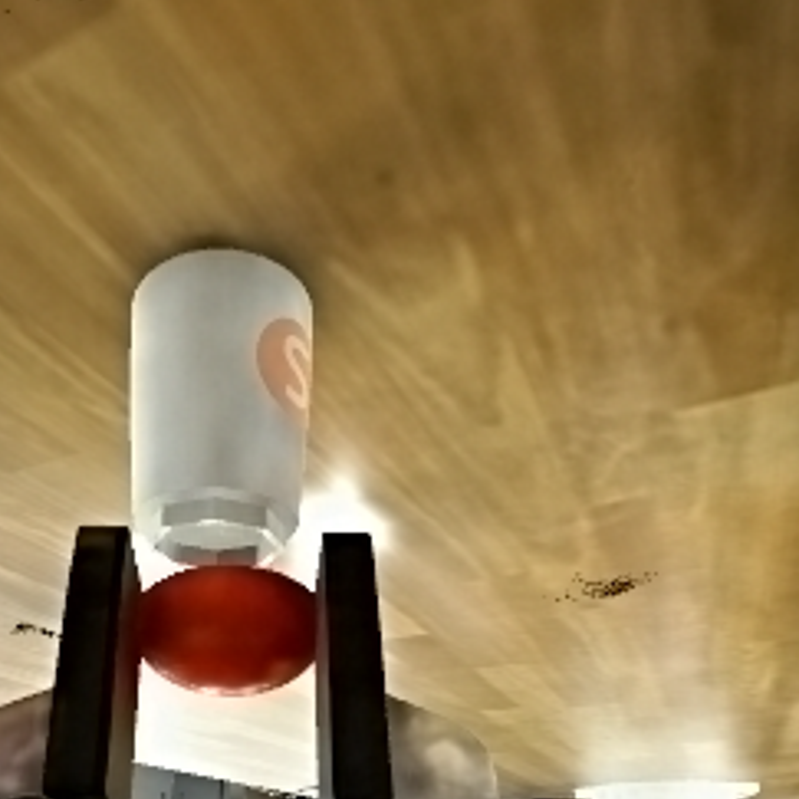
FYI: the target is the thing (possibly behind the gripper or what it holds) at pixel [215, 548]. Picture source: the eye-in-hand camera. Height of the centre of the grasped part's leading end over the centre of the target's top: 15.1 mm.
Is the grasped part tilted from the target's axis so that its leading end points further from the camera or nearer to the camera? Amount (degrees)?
further, 14°
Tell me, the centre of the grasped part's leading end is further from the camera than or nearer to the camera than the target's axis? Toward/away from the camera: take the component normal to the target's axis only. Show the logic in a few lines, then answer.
Leading end at (229, 617), target at (215, 548)
Gap along the axis ≈ 15.1 mm
Pushed straight on, it lands at (231, 527)
Its miss has a component of 21.3 px nearer to the camera
Scale that way ≈ 2.36 px/mm
Offset = 21.3 / 2.36 = 9.0 mm
Final answer: nearer
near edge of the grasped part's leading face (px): (231, 562)
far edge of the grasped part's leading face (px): (227, 663)
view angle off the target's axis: 68°
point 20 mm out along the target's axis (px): (212, 662)
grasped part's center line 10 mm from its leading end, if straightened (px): (227, 681)
